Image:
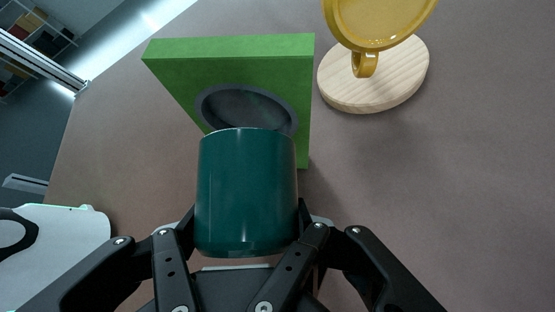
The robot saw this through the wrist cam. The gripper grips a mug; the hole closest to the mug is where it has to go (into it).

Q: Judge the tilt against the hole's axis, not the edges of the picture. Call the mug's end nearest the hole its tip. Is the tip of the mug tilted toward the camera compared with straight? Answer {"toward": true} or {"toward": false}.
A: {"toward": true}
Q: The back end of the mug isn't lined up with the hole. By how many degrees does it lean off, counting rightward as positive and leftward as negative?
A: +10.0°
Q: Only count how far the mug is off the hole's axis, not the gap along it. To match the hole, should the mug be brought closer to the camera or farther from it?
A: Farther
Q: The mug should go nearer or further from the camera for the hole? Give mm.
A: Further, 6.1 mm.
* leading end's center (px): (248, 146)
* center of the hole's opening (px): (247, 120)
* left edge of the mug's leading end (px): (199, 145)
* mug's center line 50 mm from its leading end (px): (248, 213)
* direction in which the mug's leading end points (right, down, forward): [-0.04, -0.96, 0.29]
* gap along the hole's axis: 26.7 mm
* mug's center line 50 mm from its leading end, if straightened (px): (236, 212)
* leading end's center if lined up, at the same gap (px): (241, 148)
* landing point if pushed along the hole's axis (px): (254, 118)
